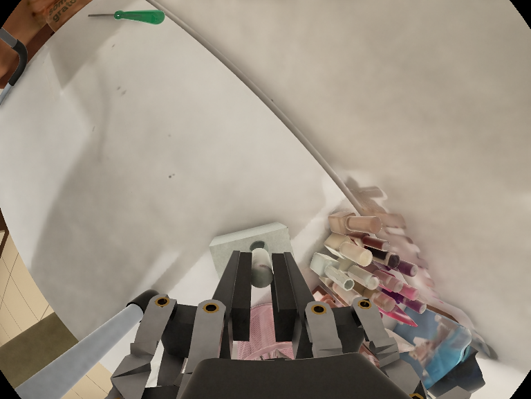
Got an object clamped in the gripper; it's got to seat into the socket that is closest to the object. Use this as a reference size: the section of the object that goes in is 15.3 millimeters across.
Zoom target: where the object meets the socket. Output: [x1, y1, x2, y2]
[210, 210, 310, 310]
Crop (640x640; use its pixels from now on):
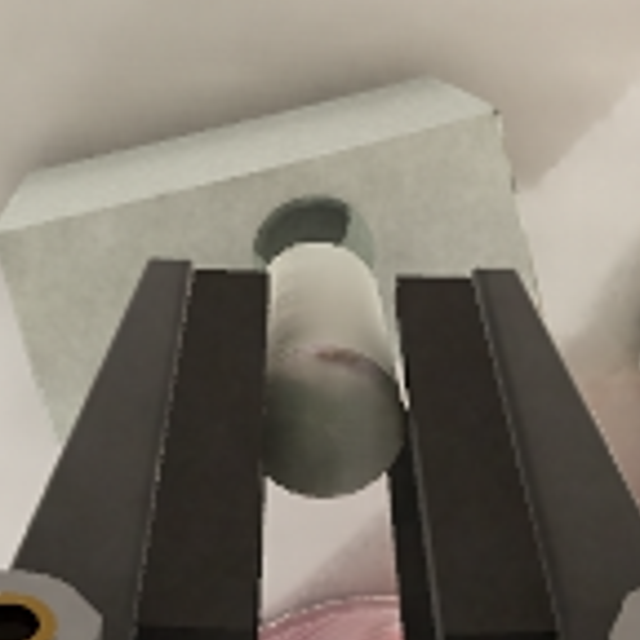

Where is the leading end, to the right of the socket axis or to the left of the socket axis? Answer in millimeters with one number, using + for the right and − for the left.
-2.1

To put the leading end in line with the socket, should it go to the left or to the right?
Right

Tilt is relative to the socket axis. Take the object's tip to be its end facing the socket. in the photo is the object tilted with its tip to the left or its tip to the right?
right

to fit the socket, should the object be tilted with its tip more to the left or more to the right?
left
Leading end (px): (317, 298)
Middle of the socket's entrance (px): (314, 255)
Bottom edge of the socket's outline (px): (314, 314)
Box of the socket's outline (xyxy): [252, 196, 375, 313]
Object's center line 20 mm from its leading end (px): (323, 342)
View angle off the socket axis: 14°

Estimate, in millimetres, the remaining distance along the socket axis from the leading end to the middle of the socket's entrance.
Unclear when looking along the axis: roughly 6 to 27 mm. A side view would settle it.
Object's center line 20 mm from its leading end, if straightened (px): (337, 342)
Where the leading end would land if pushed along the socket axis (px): (299, 257)
